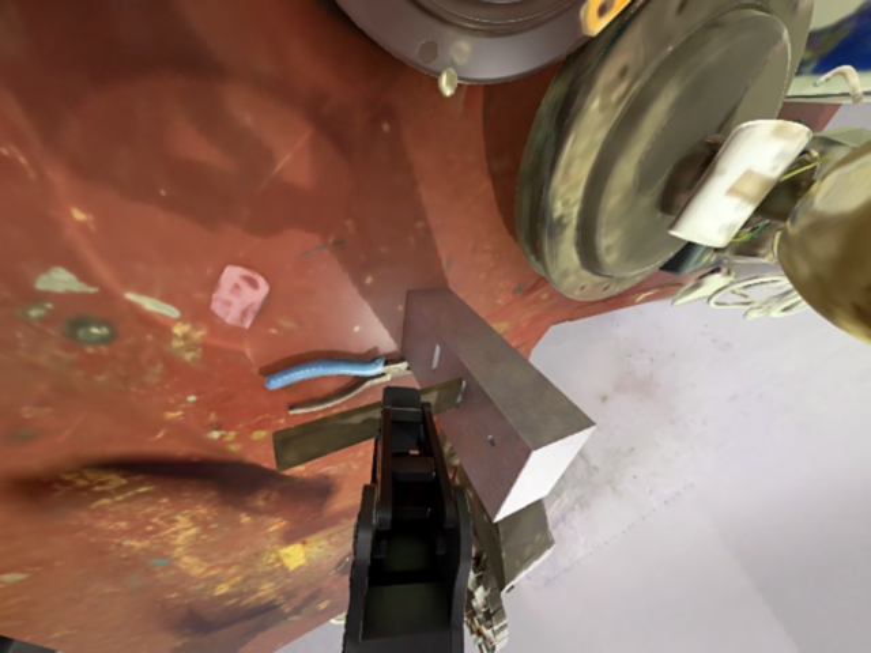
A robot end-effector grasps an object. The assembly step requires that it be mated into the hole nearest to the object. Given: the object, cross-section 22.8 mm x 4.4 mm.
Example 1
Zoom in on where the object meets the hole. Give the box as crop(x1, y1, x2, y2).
crop(280, 270, 500, 490)
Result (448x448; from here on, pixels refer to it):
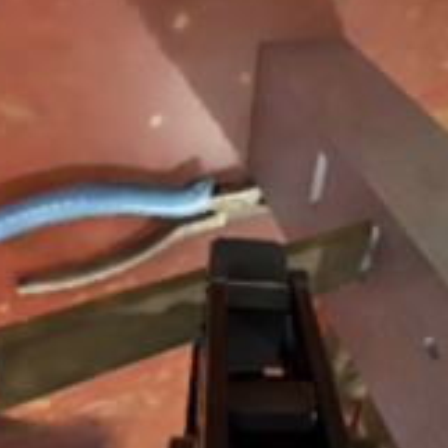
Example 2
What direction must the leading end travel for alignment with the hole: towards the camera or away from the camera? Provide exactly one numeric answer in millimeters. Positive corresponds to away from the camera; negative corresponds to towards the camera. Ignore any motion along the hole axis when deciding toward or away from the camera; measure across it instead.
3.5
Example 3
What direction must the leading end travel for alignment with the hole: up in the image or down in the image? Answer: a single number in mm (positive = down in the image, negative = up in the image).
0.5
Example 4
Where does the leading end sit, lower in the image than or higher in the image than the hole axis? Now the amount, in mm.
0.5 mm higher
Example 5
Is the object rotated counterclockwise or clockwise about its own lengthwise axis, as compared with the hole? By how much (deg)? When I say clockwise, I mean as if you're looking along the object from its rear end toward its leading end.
0.1° clockwise
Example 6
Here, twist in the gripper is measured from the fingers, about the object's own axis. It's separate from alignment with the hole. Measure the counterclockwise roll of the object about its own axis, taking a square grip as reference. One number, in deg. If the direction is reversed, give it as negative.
-0.9
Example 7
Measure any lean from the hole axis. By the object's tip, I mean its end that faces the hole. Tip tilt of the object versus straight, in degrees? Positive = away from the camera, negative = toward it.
+7.2°
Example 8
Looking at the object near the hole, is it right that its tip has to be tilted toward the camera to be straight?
Yes
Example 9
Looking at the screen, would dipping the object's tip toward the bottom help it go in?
Yes
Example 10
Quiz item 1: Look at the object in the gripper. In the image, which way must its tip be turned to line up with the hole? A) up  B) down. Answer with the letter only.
B
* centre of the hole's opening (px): (366, 252)
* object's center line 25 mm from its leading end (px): (290, 275)
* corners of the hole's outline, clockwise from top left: (369, 217), (379, 230), (363, 286), (354, 272)
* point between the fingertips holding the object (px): (235, 285)
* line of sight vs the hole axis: 62.1°
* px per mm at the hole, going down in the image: 3.4
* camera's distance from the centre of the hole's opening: 17.2 cm
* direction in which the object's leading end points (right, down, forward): [0.83, -0.12, 0.55]
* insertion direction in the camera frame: [0.90, -0.11, 0.43]
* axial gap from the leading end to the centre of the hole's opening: 3.1 mm
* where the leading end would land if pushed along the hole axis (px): (371, 249)
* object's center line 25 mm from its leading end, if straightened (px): (284, 271)
